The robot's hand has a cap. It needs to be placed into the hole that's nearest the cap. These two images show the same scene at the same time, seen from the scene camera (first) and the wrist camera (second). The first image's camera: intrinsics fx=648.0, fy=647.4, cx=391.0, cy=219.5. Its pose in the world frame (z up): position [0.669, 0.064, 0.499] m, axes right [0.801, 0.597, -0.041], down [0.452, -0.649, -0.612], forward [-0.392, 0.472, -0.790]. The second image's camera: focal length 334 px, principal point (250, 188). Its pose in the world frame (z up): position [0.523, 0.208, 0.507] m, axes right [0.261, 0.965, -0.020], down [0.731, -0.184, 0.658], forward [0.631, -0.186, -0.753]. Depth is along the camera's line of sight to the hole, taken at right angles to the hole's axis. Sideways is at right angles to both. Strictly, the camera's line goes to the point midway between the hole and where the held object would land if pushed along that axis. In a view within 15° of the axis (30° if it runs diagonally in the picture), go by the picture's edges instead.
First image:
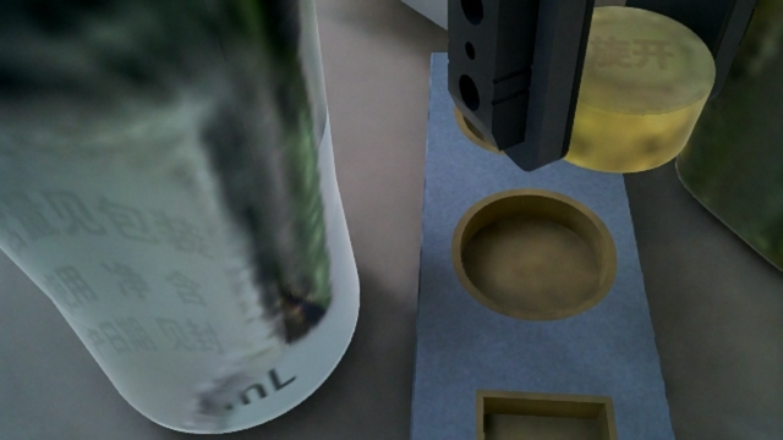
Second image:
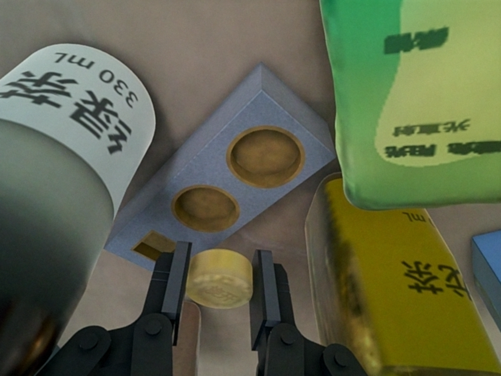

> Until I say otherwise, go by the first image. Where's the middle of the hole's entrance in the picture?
(532, 250)
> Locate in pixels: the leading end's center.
(605, 116)
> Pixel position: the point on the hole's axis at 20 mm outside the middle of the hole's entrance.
(545, 193)
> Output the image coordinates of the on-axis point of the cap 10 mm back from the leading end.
(620, 76)
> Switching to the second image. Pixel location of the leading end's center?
(220, 266)
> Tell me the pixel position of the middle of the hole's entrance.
(205, 210)
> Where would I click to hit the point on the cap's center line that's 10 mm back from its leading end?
(218, 285)
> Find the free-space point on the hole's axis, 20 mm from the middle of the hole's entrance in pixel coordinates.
(200, 238)
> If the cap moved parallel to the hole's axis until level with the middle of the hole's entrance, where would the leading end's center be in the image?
(226, 212)
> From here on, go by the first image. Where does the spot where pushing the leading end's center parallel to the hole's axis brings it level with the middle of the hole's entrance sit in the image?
(572, 229)
